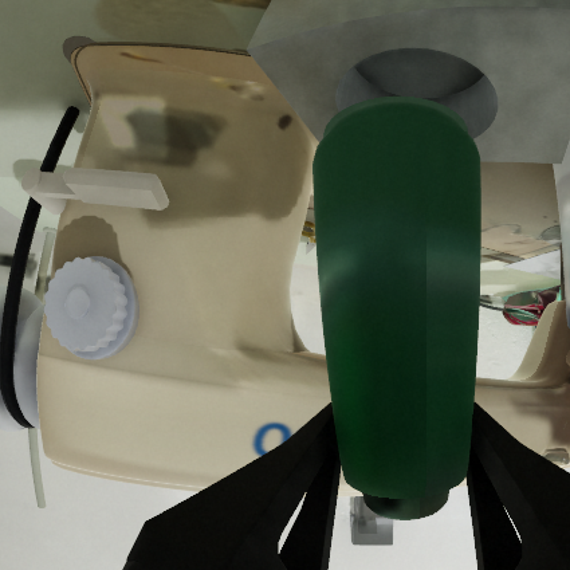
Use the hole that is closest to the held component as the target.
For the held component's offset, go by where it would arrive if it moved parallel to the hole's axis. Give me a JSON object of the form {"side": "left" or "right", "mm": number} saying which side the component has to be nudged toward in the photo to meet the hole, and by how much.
{"side": "right", "mm": 6.1}
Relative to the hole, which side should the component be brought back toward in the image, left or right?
Right
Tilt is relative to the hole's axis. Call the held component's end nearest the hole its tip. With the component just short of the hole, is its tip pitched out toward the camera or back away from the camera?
Out toward the camera
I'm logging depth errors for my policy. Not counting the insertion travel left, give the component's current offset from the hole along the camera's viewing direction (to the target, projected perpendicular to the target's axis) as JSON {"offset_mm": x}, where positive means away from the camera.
{"offset_mm": 3.1}
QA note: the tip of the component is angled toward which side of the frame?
Left
